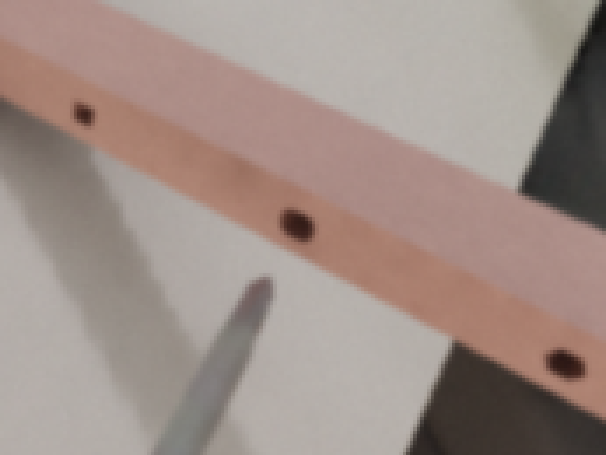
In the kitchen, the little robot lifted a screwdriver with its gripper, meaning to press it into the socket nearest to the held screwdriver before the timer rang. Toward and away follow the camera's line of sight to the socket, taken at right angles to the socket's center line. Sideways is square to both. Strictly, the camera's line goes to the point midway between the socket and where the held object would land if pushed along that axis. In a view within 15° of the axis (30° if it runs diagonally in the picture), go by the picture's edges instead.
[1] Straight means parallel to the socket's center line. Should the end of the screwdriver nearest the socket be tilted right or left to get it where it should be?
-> right

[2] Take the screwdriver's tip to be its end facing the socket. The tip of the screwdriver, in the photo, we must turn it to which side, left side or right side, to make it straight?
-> right

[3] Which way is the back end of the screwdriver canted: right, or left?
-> It's canted right.

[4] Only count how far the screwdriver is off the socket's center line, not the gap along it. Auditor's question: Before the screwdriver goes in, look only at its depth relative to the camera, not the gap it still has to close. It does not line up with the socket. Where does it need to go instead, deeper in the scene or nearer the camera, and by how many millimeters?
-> Nearer the camera, 3.6 mm

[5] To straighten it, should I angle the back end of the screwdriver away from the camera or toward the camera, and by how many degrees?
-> Away from the camera, 9 degrees

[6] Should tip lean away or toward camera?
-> toward

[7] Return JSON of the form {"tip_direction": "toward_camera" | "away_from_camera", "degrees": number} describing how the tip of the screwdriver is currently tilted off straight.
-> {"tip_direction": "away_from_camera", "degrees": 9}
